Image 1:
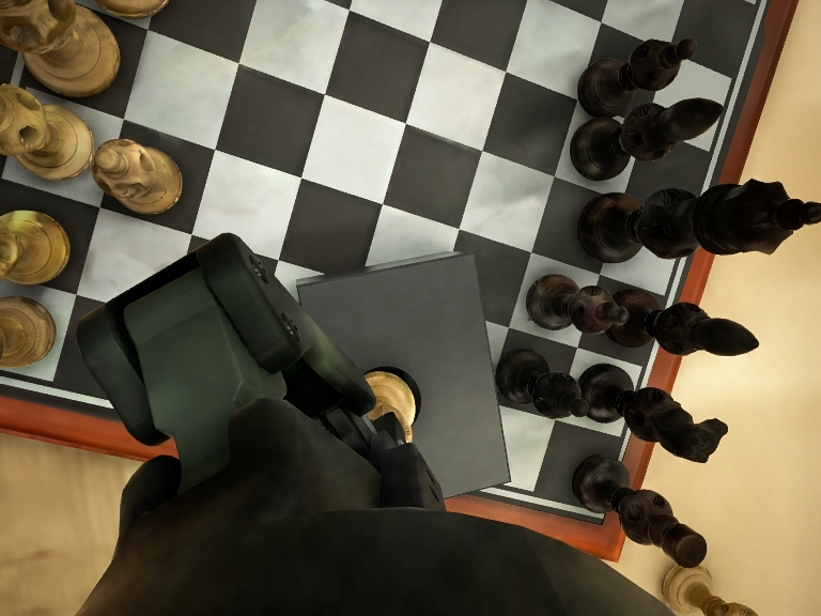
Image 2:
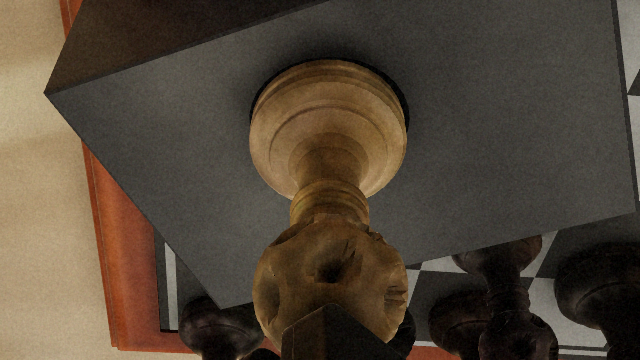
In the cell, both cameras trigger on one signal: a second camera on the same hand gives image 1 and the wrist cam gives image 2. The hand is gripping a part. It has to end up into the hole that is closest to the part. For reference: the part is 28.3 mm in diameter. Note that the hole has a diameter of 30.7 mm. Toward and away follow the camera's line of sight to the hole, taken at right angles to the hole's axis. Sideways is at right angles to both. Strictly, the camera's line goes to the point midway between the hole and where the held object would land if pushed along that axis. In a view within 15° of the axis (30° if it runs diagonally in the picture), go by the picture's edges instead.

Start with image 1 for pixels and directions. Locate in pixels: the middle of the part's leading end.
(379, 405)
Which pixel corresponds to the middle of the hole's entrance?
(384, 403)
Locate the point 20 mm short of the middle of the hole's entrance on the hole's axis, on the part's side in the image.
(392, 416)
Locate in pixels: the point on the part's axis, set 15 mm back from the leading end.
(379, 414)
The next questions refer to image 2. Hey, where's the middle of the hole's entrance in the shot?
(329, 122)
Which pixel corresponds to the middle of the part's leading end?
(327, 125)
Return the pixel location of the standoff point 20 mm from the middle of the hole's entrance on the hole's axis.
(330, 197)
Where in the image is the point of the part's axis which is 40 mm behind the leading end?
(333, 275)
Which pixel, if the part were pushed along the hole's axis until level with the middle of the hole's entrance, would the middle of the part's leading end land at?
(327, 112)
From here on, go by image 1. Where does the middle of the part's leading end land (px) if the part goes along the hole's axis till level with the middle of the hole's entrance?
(378, 403)
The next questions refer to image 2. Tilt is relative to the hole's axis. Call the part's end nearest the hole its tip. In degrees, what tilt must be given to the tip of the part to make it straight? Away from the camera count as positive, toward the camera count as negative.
-8°
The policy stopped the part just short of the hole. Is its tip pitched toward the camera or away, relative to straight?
Its tip is pitched away from the camera.
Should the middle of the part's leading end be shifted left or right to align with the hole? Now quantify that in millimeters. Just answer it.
0 mm
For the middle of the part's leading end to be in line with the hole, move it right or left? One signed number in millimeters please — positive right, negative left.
0
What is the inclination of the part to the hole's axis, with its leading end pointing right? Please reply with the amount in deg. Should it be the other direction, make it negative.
-1
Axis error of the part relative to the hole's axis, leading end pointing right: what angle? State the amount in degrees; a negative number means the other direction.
-1
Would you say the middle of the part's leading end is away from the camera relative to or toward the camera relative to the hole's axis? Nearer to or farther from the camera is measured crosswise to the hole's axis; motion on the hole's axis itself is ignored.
Toward
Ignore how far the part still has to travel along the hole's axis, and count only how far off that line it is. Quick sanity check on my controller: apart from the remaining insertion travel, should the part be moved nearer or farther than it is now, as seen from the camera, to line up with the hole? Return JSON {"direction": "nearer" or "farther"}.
{"direction": "farther"}
